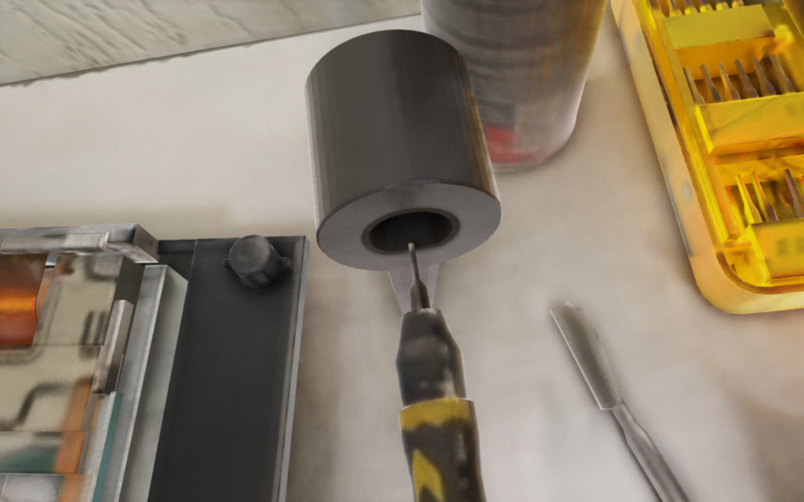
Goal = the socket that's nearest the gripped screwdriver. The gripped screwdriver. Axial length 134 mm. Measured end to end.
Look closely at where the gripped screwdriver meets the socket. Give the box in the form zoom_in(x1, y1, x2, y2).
zoom_in(240, 130, 570, 460)
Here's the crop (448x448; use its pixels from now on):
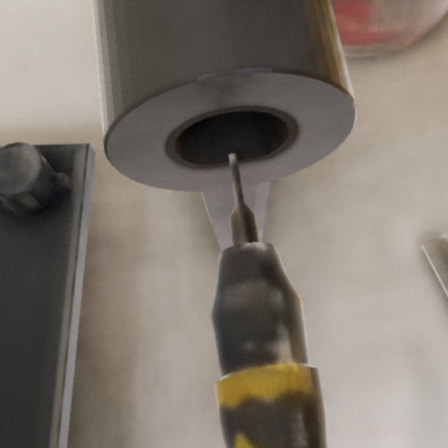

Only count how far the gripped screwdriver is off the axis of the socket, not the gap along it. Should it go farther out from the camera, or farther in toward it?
Farther in toward the camera, 2 mm.

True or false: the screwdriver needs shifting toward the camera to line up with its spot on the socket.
True

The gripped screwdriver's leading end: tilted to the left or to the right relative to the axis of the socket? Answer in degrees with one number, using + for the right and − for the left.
0.8

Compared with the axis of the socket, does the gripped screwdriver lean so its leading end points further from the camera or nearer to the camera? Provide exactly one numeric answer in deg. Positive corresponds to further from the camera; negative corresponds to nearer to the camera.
-0.1

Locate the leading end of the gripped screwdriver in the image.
(232, 154)

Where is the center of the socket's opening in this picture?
(231, 140)

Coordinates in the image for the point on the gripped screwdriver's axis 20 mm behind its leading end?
(250, 272)

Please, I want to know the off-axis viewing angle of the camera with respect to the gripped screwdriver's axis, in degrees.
64.7°

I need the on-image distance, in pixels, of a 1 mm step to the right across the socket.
6.2

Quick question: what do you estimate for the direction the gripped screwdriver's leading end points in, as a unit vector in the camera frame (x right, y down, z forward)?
[-0.13, -0.90, 0.42]

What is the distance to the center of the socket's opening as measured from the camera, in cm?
12.5 cm

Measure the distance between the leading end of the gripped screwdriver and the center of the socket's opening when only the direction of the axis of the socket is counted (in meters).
0.001 m

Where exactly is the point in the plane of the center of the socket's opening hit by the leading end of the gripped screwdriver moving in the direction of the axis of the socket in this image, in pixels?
(231, 146)

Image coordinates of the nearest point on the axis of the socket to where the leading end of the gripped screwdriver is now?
(233, 148)
